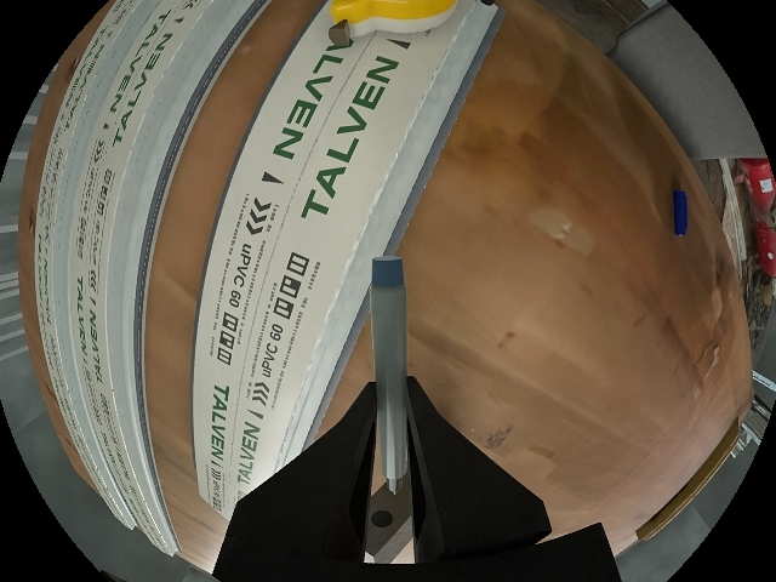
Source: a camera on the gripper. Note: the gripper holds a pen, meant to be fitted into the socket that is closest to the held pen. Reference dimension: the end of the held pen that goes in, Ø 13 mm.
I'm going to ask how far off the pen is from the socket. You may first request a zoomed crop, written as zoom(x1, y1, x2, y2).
zoom(330, 420, 460, 550)
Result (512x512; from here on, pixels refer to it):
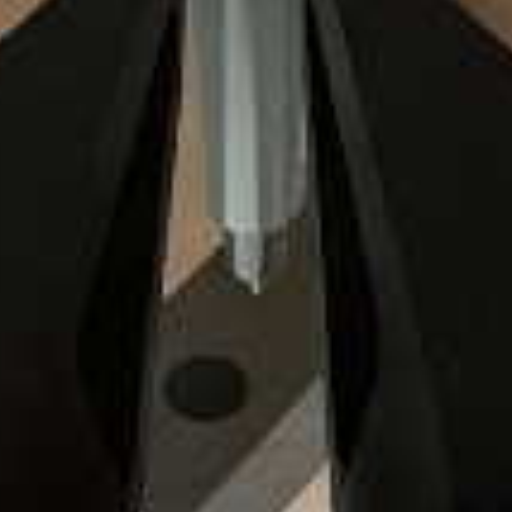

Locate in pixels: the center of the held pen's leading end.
[256, 288]

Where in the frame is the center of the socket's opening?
[206, 388]

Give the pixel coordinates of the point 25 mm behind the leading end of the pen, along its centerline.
[253, 192]

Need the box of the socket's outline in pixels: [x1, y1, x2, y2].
[162, 354, 250, 422]

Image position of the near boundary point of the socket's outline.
[206, 423]

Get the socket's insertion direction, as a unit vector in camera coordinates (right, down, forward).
[0.01, 0.97, 0.26]

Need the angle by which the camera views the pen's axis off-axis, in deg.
33

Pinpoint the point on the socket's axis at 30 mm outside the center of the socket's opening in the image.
[201, 304]

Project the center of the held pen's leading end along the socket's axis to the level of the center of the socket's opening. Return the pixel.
[255, 396]

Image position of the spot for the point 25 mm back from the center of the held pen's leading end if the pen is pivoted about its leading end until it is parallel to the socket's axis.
[257, 192]

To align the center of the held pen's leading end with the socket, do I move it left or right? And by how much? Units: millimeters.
8.3 mm left

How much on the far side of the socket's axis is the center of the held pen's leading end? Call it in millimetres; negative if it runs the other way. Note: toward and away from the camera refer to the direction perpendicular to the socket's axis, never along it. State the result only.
-2.0

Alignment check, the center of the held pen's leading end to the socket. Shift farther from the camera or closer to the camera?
farther
